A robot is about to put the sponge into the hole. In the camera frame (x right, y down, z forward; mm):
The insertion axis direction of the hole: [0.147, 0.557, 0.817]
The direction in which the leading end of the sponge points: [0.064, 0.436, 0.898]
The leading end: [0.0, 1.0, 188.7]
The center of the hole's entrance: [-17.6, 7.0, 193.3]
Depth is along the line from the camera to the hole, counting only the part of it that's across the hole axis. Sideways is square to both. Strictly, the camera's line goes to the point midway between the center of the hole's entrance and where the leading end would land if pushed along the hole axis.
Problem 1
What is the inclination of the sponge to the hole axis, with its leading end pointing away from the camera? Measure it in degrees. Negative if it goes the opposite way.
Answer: 9
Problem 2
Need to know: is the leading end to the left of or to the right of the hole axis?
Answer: right
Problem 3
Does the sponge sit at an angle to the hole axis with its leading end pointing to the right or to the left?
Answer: left
